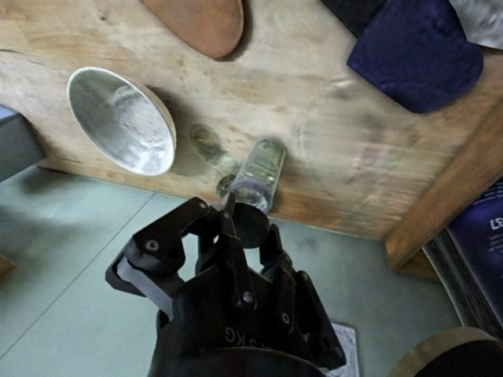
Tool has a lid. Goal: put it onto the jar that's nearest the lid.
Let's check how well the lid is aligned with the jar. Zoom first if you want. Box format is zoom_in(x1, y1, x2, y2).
zoom_in(200, 150, 300, 250)
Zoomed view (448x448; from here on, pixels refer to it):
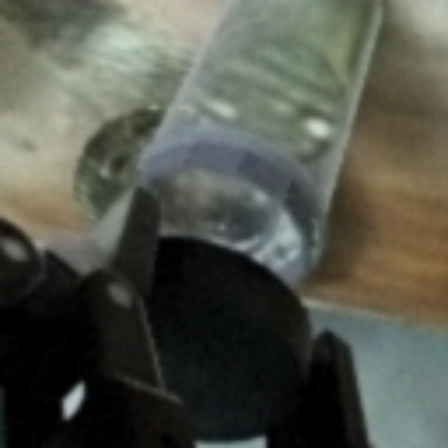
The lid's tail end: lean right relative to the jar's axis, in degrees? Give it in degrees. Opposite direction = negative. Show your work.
Leading end at [196, 323]
10 mm back along its center line: [184, 360]
If it were straight, that would be at [182, 361]
The difference has a component of 1.5 px right
At about 4.86 px/mm, that's 1.5 / 4.86 = 0.3 mm
Its tail end leans asin(0.3 / 10) = 2° that way, so its leading end points left
=> +2
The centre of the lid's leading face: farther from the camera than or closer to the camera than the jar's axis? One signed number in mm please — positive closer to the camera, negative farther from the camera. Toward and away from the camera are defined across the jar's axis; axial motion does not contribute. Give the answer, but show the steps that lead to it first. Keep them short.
Leading end at [196, 323], jar at [214, 239]
Gap along the axis ≈ 20.6 mm
Pushed straight on, it lands at [221, 253]
Its miss has a component of 10.3 px farther from the camera
Scale that way ≈ 2.87 px/mm
Offset = 10.3 / 2.87 = 3.6 mm
=> -3.6
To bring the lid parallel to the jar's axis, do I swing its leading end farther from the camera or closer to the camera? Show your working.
Leading end at [196, 323]
10 mm back along its center line: [184, 360]
If it were straight, that would be at [182, 361]
The difference has a component of 1.7 px closer to the camera
At about 2.74 px/mm, that's 1.7 / 2.74 = 0.6 mm
Its tail end leans asin(0.6 / 10) = 3° that way, so its leading end points farther from the camera
=> closer
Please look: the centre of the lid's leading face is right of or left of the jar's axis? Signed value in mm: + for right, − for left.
+2.7
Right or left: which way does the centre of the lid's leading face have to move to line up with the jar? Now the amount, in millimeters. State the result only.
left, 2.7 mm
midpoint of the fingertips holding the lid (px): [216, 289]
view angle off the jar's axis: 49°
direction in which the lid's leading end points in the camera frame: [0.21, -0.62, 0.75]
